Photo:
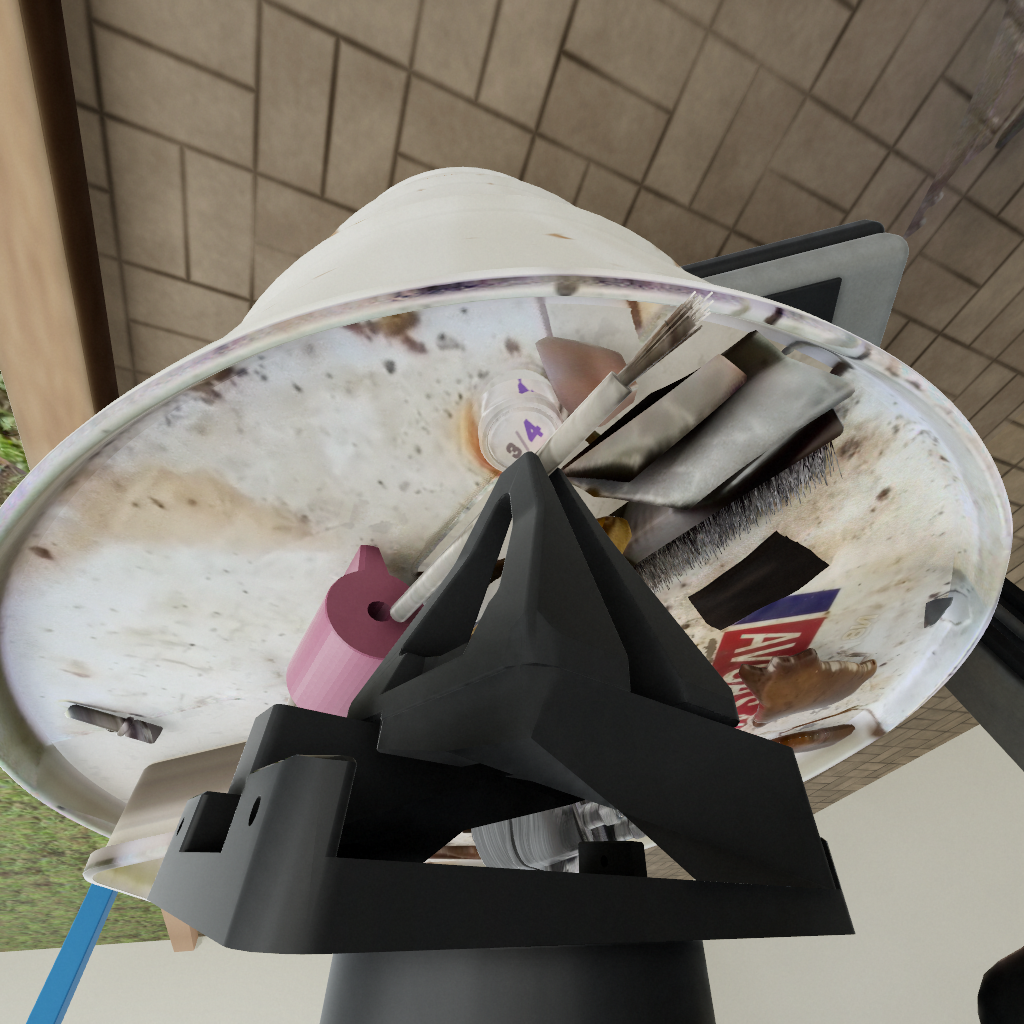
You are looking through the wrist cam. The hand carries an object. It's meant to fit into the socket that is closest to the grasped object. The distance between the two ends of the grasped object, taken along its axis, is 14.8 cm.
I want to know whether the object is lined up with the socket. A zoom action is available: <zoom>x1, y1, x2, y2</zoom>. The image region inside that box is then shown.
<zoom>340, 540, 450, 650</zoom>
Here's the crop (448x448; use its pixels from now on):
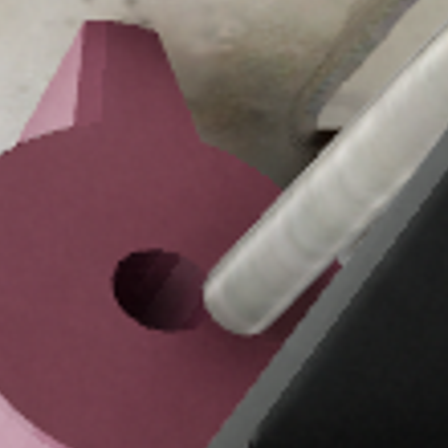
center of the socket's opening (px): (163, 290)
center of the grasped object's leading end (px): (232, 306)
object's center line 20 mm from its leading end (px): (345, 195)
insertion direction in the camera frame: [-0.53, 0.70, 0.48]
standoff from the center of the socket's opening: 0.6 mm
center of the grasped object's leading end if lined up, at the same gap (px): (166, 286)
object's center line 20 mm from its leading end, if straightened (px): (322, 176)
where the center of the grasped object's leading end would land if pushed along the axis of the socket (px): (229, 310)
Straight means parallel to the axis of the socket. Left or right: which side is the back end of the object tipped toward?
Right
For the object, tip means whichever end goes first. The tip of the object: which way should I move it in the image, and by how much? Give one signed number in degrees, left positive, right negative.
-8°
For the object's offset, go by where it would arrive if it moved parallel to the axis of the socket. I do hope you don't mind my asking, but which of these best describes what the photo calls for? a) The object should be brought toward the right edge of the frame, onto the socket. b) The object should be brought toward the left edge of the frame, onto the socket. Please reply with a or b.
b
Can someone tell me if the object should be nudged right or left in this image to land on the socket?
It should be nudged left.
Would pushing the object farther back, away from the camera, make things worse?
Yes
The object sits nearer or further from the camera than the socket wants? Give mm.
Further, 2.2 mm.
